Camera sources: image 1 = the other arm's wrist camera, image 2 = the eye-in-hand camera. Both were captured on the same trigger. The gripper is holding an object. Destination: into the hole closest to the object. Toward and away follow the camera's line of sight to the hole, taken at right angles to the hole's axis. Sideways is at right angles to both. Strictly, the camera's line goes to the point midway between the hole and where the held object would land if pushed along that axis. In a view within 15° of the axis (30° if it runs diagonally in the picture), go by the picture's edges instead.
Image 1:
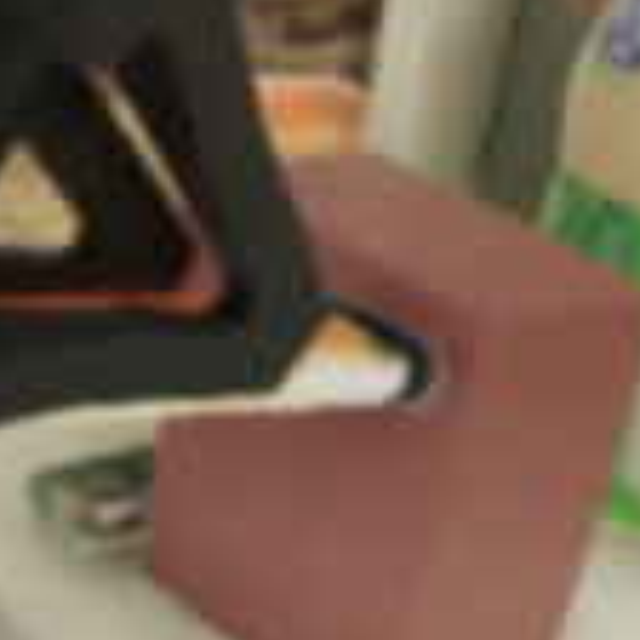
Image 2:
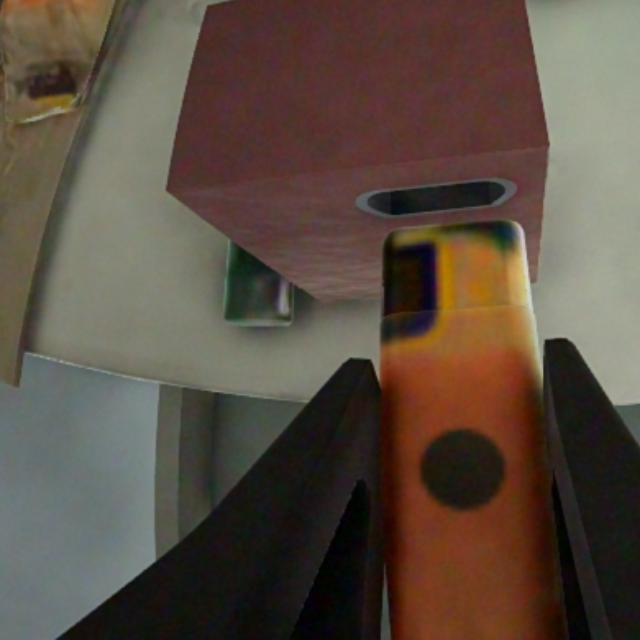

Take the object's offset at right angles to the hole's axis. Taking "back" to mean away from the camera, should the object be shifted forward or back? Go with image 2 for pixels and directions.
back
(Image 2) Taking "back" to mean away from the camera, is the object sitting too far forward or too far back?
too far forward
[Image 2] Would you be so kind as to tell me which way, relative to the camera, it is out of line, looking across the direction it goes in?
Toward the camera
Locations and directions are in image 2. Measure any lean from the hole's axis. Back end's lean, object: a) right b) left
b
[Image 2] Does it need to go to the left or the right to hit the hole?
left
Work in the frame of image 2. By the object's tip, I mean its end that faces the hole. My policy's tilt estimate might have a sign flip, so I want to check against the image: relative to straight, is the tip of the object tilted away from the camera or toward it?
The tip is tilted away from the camera.
